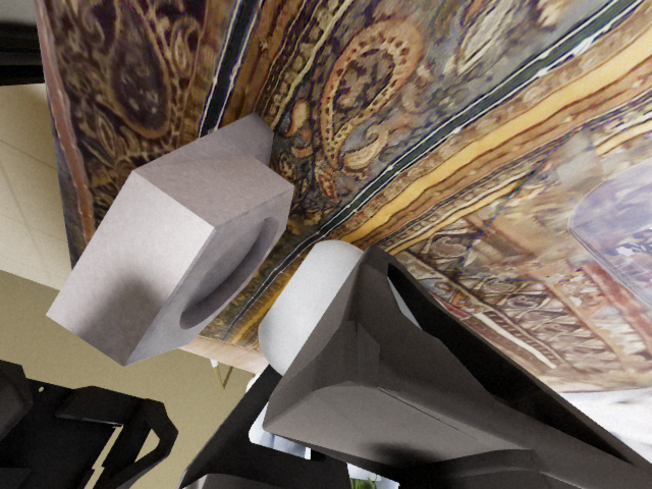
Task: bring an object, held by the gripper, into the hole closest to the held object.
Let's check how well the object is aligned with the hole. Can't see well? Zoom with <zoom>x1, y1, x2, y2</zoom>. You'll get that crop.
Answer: <zoom>130, 140, 390, 400</zoom>
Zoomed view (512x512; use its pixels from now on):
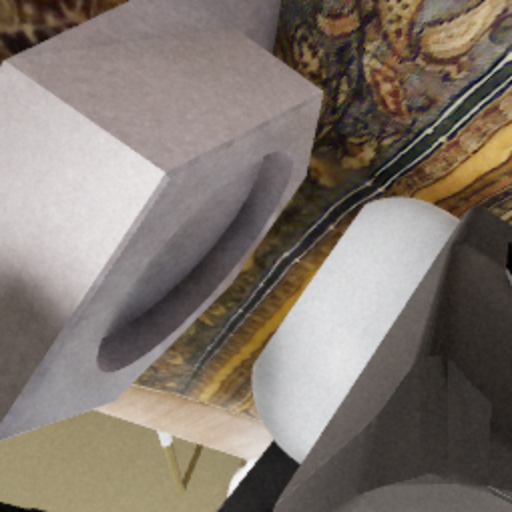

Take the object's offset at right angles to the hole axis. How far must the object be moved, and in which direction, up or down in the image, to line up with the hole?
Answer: 9 mm down

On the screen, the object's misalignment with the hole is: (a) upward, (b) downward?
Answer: (a) upward

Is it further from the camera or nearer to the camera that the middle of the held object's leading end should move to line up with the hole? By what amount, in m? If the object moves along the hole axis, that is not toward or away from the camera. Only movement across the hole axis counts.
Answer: further, 0.005 m

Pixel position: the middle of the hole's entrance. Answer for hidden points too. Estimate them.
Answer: (214, 254)

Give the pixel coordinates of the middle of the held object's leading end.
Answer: (312, 280)

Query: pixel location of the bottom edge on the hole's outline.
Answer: (119, 369)

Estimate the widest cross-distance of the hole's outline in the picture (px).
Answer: 287 px

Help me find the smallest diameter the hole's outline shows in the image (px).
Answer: 68 px

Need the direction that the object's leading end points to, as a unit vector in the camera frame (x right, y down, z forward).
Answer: [-0.82, -0.57, -0.04]

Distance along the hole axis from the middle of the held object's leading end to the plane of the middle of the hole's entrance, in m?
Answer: 0.024 m

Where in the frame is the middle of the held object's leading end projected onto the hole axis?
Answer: (292, 308)

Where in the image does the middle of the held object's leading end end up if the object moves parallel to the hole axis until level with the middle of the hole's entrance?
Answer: (233, 225)
